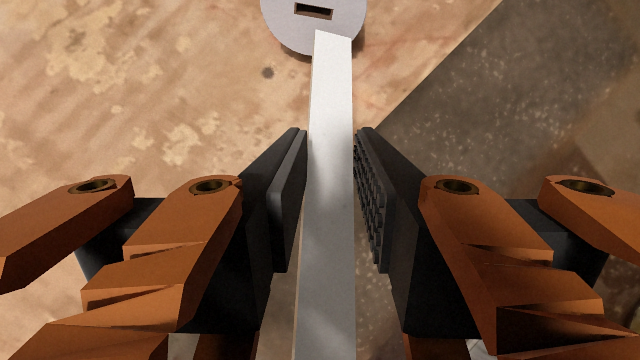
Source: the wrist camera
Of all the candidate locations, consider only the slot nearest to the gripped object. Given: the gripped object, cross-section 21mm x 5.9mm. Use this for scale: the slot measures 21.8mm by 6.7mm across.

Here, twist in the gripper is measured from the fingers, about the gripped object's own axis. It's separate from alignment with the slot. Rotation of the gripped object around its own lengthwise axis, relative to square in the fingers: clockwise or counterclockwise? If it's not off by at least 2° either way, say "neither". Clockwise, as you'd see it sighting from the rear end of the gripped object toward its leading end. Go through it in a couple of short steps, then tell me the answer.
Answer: Across its leading end, its midline runs from (314, 33) to (349, 42)
Square in the fingers, that would run from (313, 38) to (350, 38)
So it's rolled about 16° clockwise
So: clockwise

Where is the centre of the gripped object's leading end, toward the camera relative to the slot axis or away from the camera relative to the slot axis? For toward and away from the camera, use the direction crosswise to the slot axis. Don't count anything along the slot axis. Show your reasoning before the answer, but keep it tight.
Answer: Leading end at (332, 38), slot at (313, 11)
Gap along the axis ≈ 26.8 mm
Pushed straight in, it lands at (333, 8)
Its miss has a component of 4.3 px toward the camera
Scale that way ≈ 1.62 px/mm
Offset = 4.3 / 1.62 = 2.7 mm
So: toward

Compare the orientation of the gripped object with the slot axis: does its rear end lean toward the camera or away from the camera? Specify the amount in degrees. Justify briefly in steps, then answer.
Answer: If it were straight, the gripped object would be seen about 37° from end-on
It's seen about 38° from end-on
Its rear end leans 38 - 37 = 1° away from the camera, so its leading end points toward the camera
So: 1° away

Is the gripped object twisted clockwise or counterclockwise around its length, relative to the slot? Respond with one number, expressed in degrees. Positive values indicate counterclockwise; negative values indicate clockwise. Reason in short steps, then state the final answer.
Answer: Across its leading end, its midline runs from (314, 33) to (349, 42)
Matched to the slot, that would run from (314, 35) to (349, 41)
So it's rolled about 5° clockwise
So: -5

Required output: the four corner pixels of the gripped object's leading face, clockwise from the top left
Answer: (315, 29), (351, 38), (347, 46), (313, 38)

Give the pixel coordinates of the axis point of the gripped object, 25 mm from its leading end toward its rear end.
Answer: (331, 70)

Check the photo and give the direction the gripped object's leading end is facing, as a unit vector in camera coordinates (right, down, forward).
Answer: [0.04, -0.92, 0.40]

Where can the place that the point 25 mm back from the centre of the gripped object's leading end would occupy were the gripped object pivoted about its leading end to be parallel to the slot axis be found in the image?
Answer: (330, 70)
